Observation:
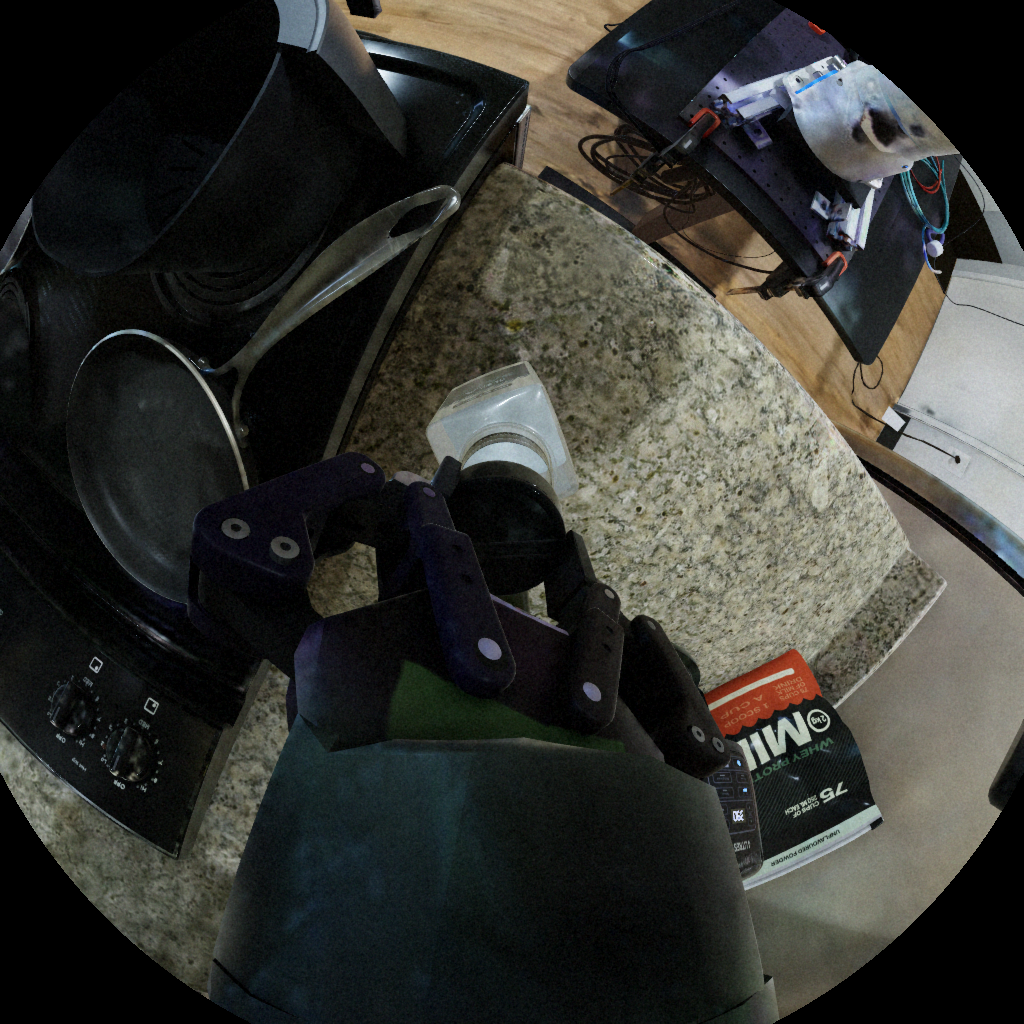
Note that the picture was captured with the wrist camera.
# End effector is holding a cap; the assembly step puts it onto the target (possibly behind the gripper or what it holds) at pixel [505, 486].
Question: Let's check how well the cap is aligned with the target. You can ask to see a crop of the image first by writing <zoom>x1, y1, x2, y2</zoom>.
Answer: <zoom>380, 400, 620, 640</zoom>
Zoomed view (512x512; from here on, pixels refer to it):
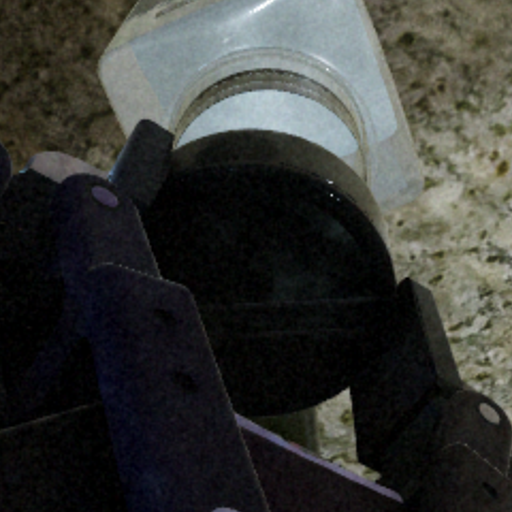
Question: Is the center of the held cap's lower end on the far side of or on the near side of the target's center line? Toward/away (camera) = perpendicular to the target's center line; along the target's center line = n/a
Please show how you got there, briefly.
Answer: Leading end at (253, 254), target at (267, 184)
Gap along the axis ≈ 28.6 mm
Pushed straight on, it lands at (254, 195)
Its miss has a component of 10.6 px to the far side
Scale that way ≈ 3.93 px/mm
Offset = 10.6 / 3.93 = 2.7 mm
=> far side
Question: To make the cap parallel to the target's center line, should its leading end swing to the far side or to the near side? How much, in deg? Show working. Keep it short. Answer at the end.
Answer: If it were straight, the cap would be seen about 29° from end-on
It's seen about 29° from end-on
Its rear end leans 29 - 29 = 0°
=> 0 degrees
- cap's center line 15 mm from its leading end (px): (249, 293)
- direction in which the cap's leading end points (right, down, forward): [0.02, -0.46, 0.89]
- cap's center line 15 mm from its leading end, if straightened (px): (253, 293)
